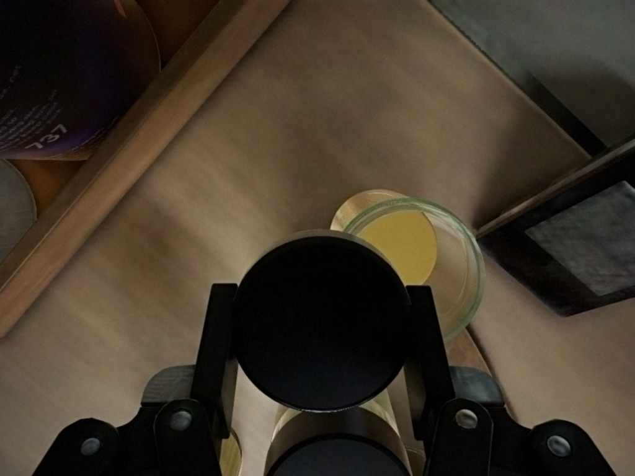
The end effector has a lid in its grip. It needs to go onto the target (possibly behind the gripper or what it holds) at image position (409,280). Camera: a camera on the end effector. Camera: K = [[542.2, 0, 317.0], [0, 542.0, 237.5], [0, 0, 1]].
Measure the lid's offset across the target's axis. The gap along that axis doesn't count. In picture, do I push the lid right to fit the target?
Yes
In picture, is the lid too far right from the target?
No
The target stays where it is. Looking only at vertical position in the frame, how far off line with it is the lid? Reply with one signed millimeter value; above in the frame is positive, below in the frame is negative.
-9.5 mm
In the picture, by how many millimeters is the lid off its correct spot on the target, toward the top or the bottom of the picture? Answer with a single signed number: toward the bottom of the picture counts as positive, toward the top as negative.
+9.5 mm
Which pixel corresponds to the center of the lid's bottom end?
(321, 314)
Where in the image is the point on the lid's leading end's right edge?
(408, 314)
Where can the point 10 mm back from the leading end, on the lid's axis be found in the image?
(321, 325)
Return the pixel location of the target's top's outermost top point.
(411, 203)
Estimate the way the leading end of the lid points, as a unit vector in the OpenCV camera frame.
[0.00, -0.15, 0.99]
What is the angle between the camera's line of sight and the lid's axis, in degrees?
17°
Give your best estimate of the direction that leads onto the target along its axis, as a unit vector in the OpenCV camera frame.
[0.01, -0.13, 0.99]
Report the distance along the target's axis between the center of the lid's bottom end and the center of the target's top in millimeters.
Hard to tell from nearly end-on: about 1 to 19 mm. A look from the side would help.
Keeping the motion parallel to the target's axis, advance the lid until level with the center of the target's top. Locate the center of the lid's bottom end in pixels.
(321, 310)
